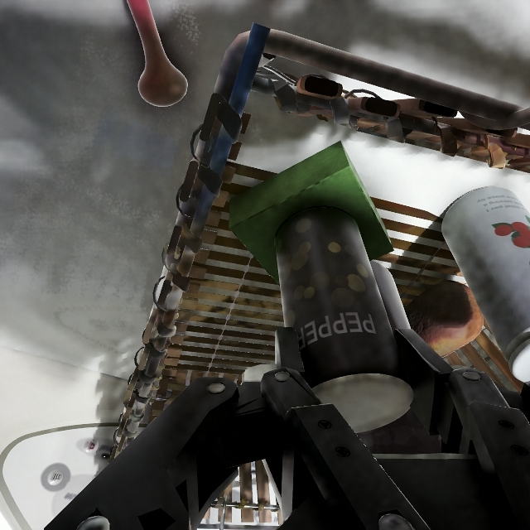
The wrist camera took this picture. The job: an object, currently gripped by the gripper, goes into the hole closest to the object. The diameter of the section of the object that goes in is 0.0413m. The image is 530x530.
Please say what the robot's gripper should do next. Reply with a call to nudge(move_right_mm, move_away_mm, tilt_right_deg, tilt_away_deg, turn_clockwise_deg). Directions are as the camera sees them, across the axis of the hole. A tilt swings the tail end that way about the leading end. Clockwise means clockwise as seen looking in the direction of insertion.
nudge(-0.1, 2.0, -1, -1, 0)
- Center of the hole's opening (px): (316, 239)
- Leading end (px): (316, 237)
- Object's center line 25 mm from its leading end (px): (324, 274)
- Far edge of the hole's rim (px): (322, 268)
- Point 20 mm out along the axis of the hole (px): (322, 267)
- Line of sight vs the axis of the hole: 42 degrees
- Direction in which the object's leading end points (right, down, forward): [-0.07, -0.71, 0.71]

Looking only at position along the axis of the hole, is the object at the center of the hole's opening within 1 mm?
Yes
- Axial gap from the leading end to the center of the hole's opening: 0.09 cm
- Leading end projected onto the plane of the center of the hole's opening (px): (316, 236)
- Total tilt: 1 degree
